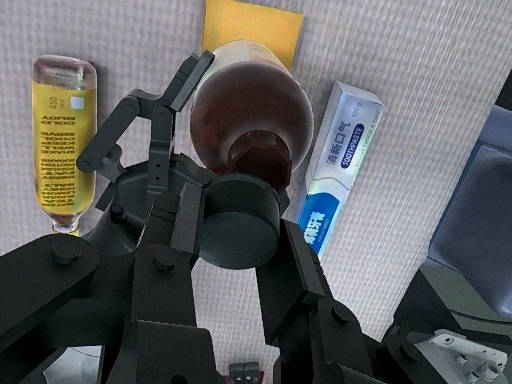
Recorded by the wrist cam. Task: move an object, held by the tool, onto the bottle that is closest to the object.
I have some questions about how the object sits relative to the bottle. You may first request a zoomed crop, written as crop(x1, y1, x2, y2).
crop(120, 90, 320, 290)
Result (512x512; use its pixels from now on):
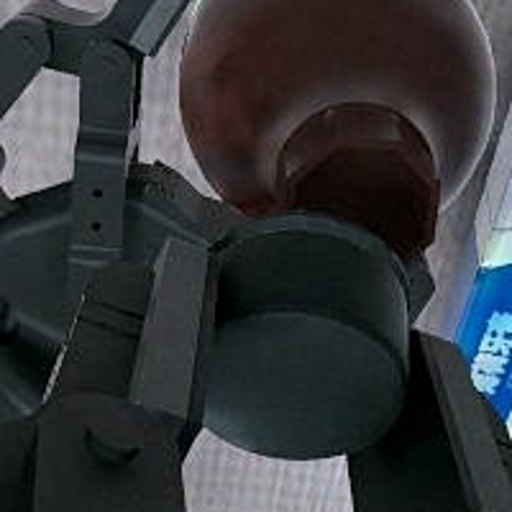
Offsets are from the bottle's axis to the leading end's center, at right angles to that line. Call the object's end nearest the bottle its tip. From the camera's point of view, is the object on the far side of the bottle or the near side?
The far side
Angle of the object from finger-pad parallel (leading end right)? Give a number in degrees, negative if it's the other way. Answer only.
1
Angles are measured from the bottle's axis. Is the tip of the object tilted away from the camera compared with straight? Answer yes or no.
no
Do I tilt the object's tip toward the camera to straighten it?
No.
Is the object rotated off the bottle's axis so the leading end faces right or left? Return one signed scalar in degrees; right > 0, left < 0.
8
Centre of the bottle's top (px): (362, 211)
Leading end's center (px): (302, 296)
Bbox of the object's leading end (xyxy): [195, 211, 410, 368]
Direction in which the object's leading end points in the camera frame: [0.04, -0.65, 0.75]
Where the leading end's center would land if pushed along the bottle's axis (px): (300, 261)
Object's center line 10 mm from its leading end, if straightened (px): (305, 335)
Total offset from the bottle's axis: 12.0 mm
